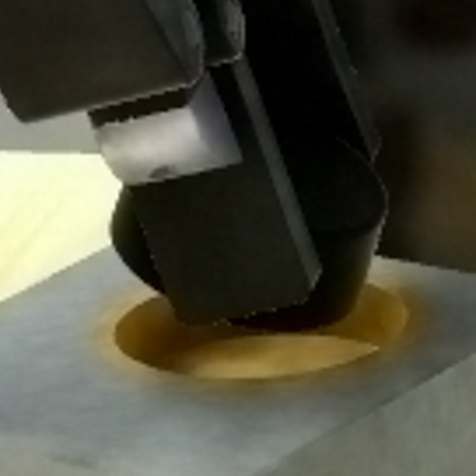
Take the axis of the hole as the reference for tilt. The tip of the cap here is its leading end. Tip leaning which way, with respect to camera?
Away from the camera.
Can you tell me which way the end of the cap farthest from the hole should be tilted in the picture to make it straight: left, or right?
Left
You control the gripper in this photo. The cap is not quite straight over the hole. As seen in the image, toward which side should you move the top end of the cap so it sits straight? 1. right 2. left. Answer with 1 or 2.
2
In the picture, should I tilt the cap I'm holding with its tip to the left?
No
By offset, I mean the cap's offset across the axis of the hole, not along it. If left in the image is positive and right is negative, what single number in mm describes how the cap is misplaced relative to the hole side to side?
+3 mm
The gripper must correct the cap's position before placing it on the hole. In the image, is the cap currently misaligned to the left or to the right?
To the left
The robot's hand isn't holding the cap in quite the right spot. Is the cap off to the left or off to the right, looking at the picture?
It's off to the left.
